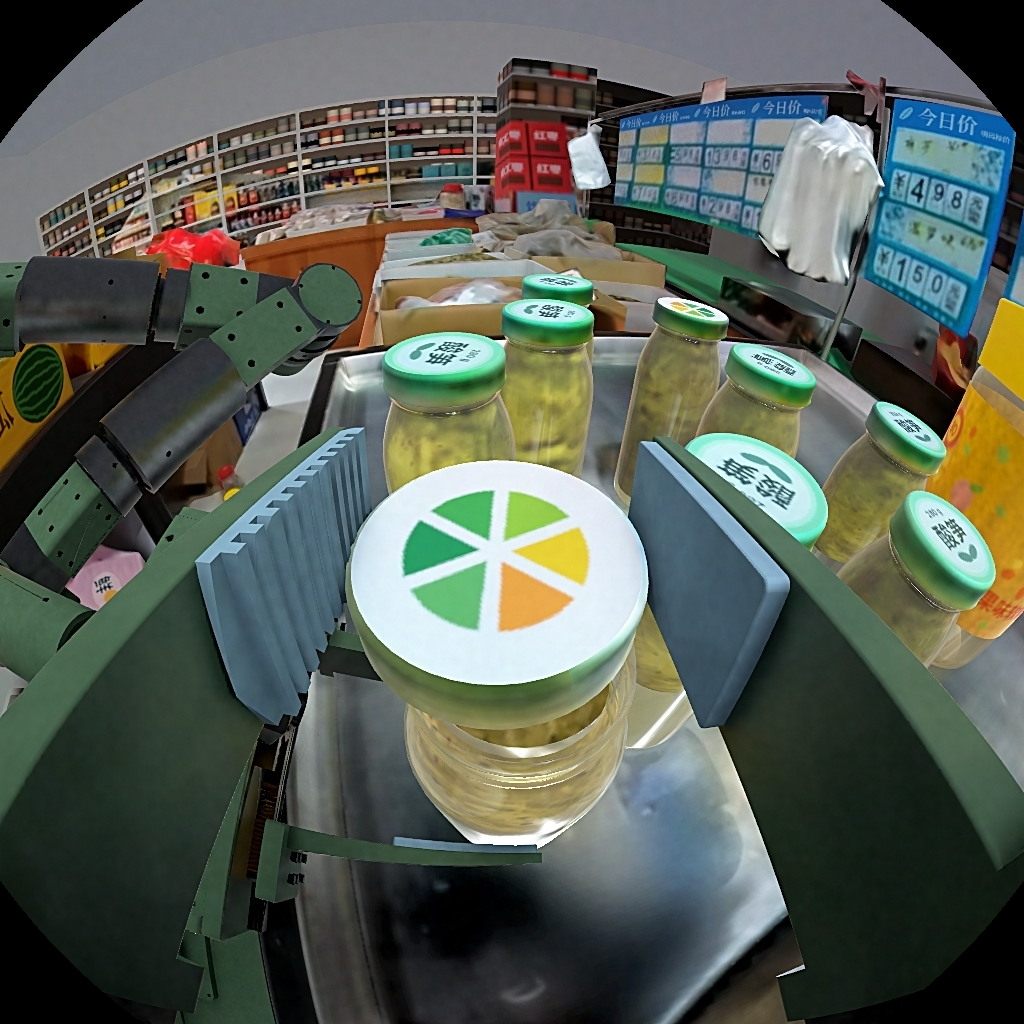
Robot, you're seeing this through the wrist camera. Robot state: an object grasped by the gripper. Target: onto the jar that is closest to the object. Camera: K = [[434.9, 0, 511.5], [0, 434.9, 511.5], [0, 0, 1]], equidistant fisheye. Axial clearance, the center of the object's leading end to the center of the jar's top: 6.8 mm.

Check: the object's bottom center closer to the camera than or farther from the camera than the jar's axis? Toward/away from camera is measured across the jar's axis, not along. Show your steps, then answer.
Bottom at (497, 595), jar at (522, 648)
Gap along the axis ≈ 6.8 mm
Pushed straight on, it lands at (497, 615)
Its miss has a component of 32.2 px farther from the camera
Scale that way ≈ 4.38 px/mm
Offset = 32.2 / 4.38 = 7.4 mm
Answer: farther
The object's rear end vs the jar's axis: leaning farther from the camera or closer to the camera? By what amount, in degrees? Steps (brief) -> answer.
If it were straight, the object would be seen about 36° from end-on
It's seen about 36° from end-on
Its rear end leans 36 - 36 = 0°
Answer: 0 degrees
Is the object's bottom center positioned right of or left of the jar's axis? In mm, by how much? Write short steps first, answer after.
Bottom at (497, 595), jar at (522, 648)
Gap along the axis ≈ 6.8 mm
Pushed straight on, it lands at (497, 615)
Its miss has a component of 26.2 px left
Scale that way ≈ 5.21 px/mm
Offset = 26.2 / 5.21 = 5.0 mm
Answer: left, 5.0 mm
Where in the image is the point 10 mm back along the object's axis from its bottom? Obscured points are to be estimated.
(496, 560)
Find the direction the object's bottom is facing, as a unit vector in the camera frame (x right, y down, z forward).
[-0.01, 0.73, 0.68]
